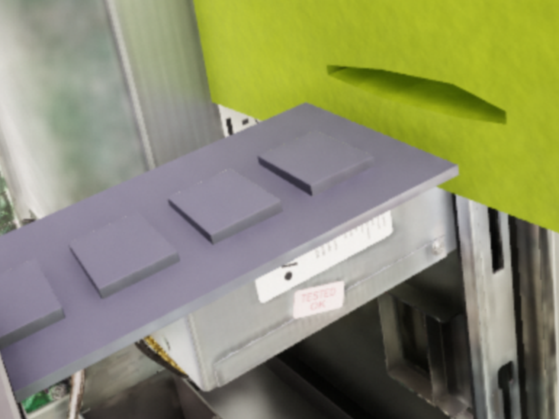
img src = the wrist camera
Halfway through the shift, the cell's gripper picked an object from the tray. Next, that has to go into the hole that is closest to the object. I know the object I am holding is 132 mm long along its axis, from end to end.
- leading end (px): (371, 133)
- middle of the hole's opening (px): (403, 89)
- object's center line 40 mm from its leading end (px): (100, 259)
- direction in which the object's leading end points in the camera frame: [0.89, -0.37, 0.28]
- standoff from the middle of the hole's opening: 5.6 mm
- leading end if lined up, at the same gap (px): (372, 102)
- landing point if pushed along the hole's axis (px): (402, 119)
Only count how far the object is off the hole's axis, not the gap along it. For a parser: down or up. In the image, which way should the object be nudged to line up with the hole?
up
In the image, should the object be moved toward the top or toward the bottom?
Top
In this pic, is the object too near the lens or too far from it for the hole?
Too far
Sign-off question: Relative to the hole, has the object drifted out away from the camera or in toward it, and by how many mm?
Out away from the camera, 2.8 mm
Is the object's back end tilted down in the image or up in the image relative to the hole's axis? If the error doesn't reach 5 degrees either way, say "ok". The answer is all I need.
ok
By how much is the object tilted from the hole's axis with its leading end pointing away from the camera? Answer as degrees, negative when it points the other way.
-5.5
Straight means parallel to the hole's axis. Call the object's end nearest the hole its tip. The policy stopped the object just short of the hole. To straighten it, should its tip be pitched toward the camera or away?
Its tip should be pitched away from the camera.
